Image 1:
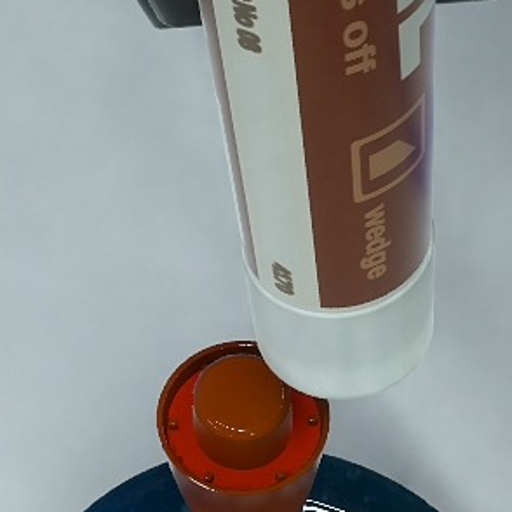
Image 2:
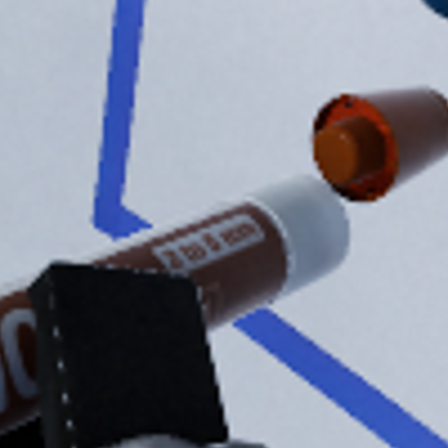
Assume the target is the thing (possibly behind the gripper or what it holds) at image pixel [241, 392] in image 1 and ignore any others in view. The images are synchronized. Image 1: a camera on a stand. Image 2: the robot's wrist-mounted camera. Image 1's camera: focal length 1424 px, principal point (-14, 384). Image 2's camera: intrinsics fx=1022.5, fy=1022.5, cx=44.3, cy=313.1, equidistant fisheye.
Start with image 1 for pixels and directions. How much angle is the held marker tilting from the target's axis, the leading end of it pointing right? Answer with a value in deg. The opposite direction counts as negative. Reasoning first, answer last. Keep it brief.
Leading end at (343, 325)
30 mm back along its center line: (328, 146)
If it were straight, that would be at (357, 156)
The difference has a component of 29.4 px left
At about 11.82 px/mm, that's 29.4 / 11.82 = 2.5 mm
Its back end leans asin(2.5 / 30) = 5° that way, so its leading end points right
=> 5

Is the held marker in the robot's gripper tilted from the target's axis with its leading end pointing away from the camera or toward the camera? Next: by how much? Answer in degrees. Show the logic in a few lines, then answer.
If it were straight, the held marker would be seen about 29° from end-on
It's seen about 32° from end-on
Its back end leans 32 - 29 = 3° away from the camera, so its leading end points toward the camera
=> toward, 3°

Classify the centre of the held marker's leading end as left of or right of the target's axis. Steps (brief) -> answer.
Leading end at (343, 325), target at (241, 392)
Gap along the axis ≈ 3.4 mm
Pushed straight on, it lands at (341, 341)
Its miss has a component of 99.4 px right
Scale that way ≈ 9.56 px/mm
Offset = 99.4 / 9.56 = 10.4 mm
=> right

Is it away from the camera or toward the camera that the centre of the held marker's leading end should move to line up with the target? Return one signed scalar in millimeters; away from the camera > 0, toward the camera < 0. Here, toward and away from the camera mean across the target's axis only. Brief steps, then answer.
Image 1: leading end at (343, 325), target at (241, 392)
Image 2: leading end at (307, 225), target at (332, 156)
Let g be the gap along the axis, d the offset away from image 1's camera, and s the offset to the right in image 1
s ≈ 10.4 mm
In image 1 it looks 6.5 mm out along the axis: 0.45 g + 0.89 d - 0.07 s = 6.5
In image 2 it looks 7.9 mm out along the axis: 0.67 g - 0.25 d + 0.7 s = 7.9
Solving: g = 3.3 mm, d = 6.4 mm
=> -6.4
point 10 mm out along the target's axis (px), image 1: (239, 348)
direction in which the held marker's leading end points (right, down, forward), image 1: [0.25, 0.49, 0.84]
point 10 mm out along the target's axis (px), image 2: (293, 170)
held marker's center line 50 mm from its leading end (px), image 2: (90, 319)
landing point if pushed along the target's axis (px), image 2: (319, 220)

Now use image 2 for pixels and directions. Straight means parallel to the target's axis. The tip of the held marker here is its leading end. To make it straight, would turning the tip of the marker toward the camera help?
Yes
